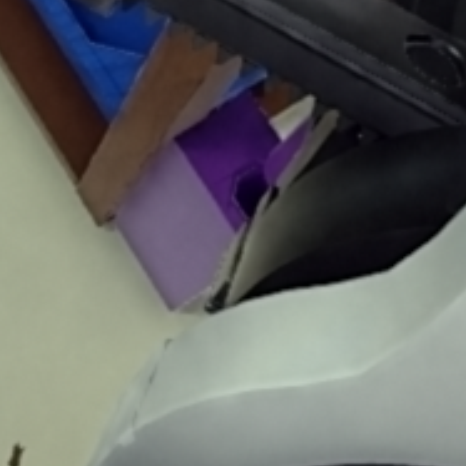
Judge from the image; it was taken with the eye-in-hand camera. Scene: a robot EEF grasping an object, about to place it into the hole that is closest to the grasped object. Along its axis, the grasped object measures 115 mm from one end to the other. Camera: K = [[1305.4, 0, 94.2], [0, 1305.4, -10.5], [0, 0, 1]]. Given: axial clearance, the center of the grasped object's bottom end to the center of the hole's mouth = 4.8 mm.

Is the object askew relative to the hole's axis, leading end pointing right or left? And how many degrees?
Can't tell exactly from this view: probably between 17 deg left and 25 deg right. I'd look again from closer, or from another side.

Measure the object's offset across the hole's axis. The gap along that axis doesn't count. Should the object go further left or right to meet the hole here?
left

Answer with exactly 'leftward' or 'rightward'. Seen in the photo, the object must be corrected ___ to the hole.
leftward

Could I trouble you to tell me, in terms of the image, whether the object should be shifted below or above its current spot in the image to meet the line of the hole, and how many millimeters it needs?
Below, 2 mm

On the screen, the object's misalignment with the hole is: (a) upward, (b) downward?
(a) upward

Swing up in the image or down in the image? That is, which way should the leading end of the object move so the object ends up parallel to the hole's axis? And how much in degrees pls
Can't tell exactly from this view: somewhere between 21 deg up and 21 deg down. A closer look or another angle would help.
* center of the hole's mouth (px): (263, 193)
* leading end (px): (280, 177)
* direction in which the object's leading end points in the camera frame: [-0.23, 0.46, 0.86]
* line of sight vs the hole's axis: 19 deg
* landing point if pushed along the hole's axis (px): (274, 182)
